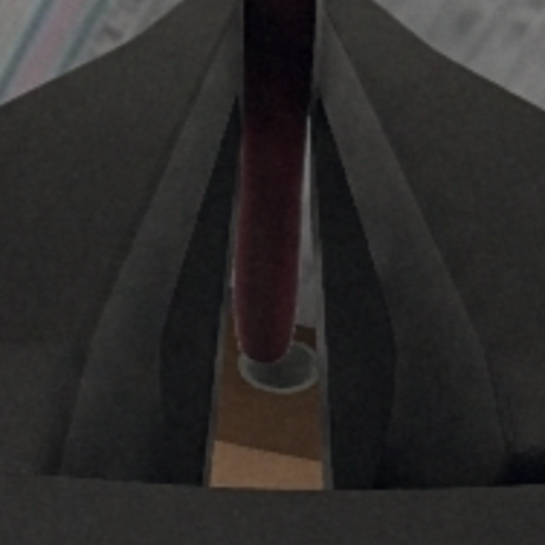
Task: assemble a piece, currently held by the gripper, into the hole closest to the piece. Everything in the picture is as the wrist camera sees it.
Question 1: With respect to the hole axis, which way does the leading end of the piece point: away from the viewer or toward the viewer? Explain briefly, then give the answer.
If it were straight, the piece would be seen about 36° from end-on
It's seen about 39° from end-on
Its rear end leans 39 - 36 = 3° away from the viewer, so its leading end points toward the viewer
So: toward
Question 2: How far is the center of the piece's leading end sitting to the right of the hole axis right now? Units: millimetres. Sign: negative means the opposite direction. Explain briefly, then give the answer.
Leading end at [263, 356], hole at [280, 364]
Gap along the axis ≈ 2.3 mm
Pushed straight in, it lands at [263, 364]
Its miss has a component of 16.9 px to the left
Scale that way ≈ 6.61 px/mm
Offset = 16.9 / 6.61 = 2.6 mm
So: -2.6
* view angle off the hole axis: 36°
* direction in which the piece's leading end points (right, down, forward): [-0.02, 0.82, 0.57]
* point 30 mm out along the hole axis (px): [289, 227]
